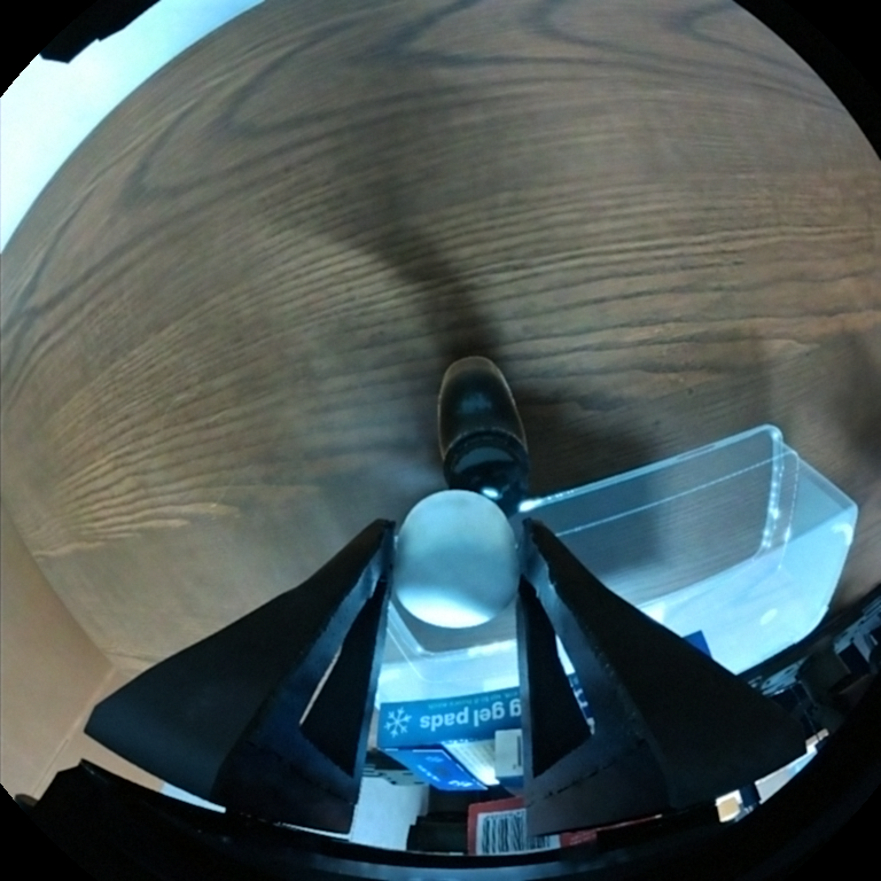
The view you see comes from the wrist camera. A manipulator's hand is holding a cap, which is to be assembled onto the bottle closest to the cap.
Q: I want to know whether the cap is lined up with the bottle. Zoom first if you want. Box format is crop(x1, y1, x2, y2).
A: crop(330, 410, 590, 670)
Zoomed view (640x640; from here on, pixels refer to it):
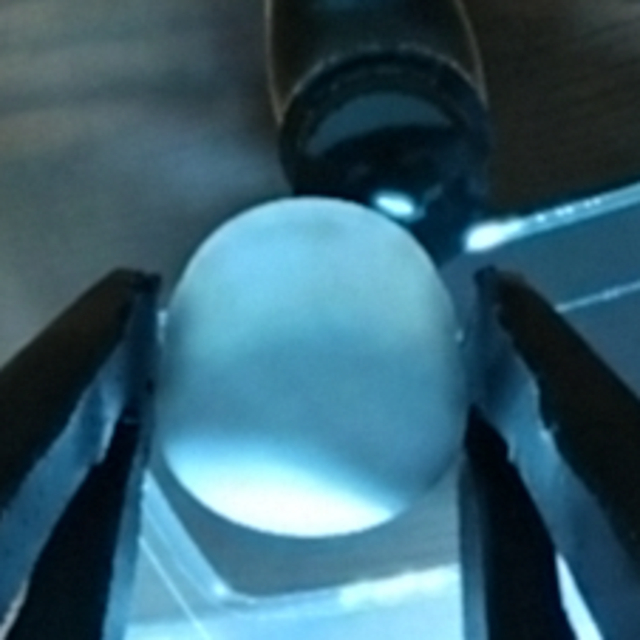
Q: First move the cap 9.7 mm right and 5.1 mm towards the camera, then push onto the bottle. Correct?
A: Yes. It's already straight, so go ahead.
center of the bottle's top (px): (391, 200)
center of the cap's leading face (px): (310, 310)
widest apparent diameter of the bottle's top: 197 px
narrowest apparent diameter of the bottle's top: 170 px
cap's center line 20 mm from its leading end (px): (311, 431)
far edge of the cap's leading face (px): (316, 408)
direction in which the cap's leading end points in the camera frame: [0.03, -0.36, 0.93]
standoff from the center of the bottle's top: 15.8 mm
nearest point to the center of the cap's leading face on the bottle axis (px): (399, 269)
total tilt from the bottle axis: 2°
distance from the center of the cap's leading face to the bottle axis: 11.0 mm
